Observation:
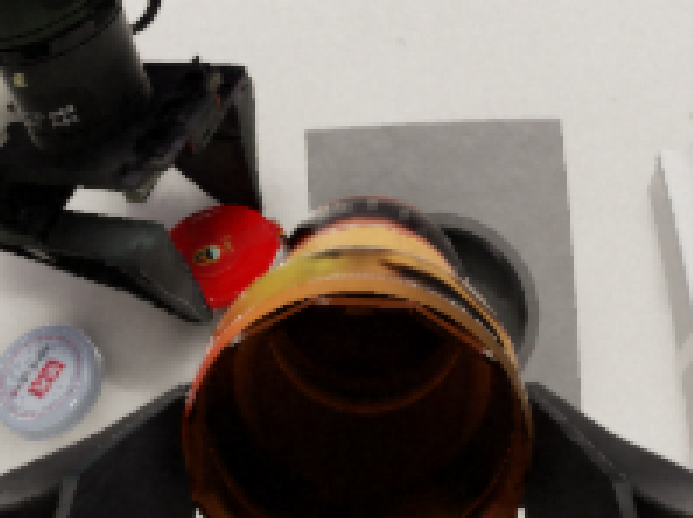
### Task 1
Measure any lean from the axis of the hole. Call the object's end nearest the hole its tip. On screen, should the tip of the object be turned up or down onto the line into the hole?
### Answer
down
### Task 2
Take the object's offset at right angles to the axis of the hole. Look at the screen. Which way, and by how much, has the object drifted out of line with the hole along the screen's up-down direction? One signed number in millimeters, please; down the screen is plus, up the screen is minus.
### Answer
-10 mm
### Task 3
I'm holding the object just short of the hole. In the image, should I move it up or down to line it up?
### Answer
down
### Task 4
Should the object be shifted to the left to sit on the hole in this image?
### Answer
No
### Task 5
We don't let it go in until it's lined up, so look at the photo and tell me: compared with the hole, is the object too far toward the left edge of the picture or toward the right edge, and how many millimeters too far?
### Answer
Toward the left edge, 27 mm
